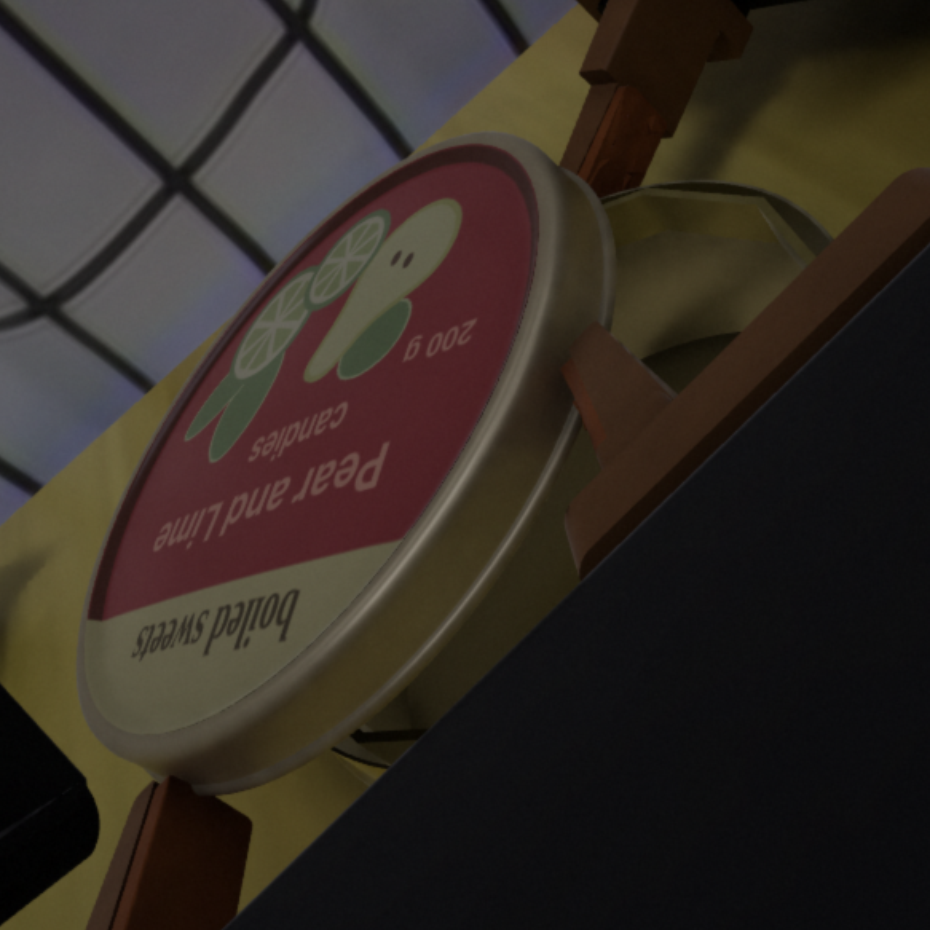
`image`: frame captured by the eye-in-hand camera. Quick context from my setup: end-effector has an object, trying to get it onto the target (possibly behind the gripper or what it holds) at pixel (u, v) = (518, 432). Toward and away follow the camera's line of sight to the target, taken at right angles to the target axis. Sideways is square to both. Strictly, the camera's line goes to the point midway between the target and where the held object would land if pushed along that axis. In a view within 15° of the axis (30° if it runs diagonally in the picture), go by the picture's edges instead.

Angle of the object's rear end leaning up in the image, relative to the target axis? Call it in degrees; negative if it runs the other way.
-7
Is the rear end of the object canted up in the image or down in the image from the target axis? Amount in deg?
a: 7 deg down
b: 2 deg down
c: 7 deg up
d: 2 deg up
a
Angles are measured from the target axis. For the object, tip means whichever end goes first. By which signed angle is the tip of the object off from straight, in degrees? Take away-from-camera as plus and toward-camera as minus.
-4°
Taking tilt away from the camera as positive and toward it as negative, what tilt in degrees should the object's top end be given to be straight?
-4°
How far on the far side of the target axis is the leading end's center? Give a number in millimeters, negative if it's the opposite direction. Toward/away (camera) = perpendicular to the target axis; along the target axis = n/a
14
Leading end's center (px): (344, 450)
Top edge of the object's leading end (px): (560, 169)
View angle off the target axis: 55 deg
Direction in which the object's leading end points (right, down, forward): [0.68, 0.51, 0.52]
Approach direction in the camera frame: [0.57, 0.58, 0.58]
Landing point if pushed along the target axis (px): (387, 488)
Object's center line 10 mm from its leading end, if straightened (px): (296, 408)
